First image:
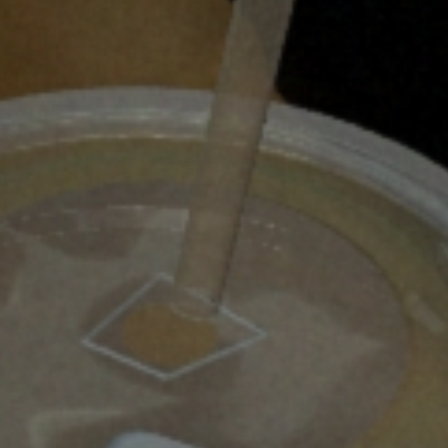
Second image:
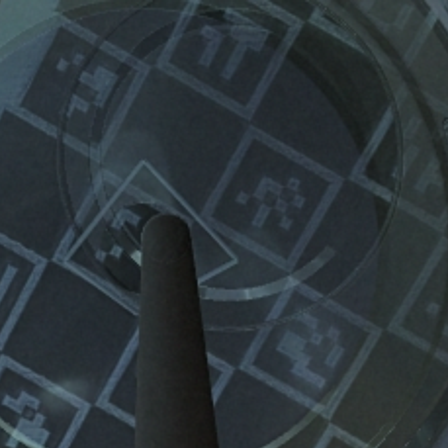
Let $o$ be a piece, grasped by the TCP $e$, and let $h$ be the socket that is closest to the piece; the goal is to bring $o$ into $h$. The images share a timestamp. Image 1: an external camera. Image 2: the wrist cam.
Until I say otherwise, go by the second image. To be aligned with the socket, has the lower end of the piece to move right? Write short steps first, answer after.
Leading end at (166, 238), socket at (153, 240)
Gap along the axis ≈ 2.3 mm
Pushed straight in, it lands at (169, 235)
Its miss has a component of 15.6 px right
Scale that way ≈ 8.23 px/mm
Offset = 15.6 / 8.23 = 1.9 mm
Final answer: No

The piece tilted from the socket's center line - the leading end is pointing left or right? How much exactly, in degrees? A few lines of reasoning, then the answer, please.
Leading end at (166, 238)
50 mm back along its center line: (170, 316)
If it were straight, that would be at (90, 314)
The difference has a component of 78.6 px right
At about 10.51 px/mm, that's 78.6 / 10.51 = 7.5 mm
Its back end leans asin(7.5 / 50) = 9° that way, so its leading end points left
Final answer: Left, 9 degrees

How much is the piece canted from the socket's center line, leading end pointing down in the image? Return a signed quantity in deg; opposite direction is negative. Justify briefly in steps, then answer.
Leading end at (166, 238)
50 mm back along its center line: (170, 316)
If it were straight, that would be at (90, 314)
The difference has a component of 1.3 px down in the image
At about 10.55 px/mm, that's 1.3 / 10.55 = 0.1 mm
Its back end leans asin(0.1 / 50) = 0° that way
Final answer: 0

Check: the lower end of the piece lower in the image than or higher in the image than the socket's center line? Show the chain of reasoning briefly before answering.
Leading end at (166, 238), socket at (153, 240)
Gap along the axis ≈ 2.3 mm
Pushed straight in, it lands at (169, 235)
Its miss has a component of 5.6 px up in the image
Scale that way ≈ 8.35 px/mm
Offset = 5.6 / 8.35 = 0.7 mm
Final answer: Higher

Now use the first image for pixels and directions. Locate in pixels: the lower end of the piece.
(194, 303)

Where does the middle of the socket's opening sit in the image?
(178, 322)

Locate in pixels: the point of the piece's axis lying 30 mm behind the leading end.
(244, 88)

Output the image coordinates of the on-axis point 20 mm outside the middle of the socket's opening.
(181, 184)

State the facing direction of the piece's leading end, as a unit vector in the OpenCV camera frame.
[-0.28, 0.72, 0.63]

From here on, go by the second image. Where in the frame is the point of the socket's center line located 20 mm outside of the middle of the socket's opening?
(126, 266)

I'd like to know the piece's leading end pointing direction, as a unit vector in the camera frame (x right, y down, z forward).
[0.00, -0.31, 0.95]

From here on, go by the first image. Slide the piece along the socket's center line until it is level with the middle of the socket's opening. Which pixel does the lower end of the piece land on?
(194, 318)

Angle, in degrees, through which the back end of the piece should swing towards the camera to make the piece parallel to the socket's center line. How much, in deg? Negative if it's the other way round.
1
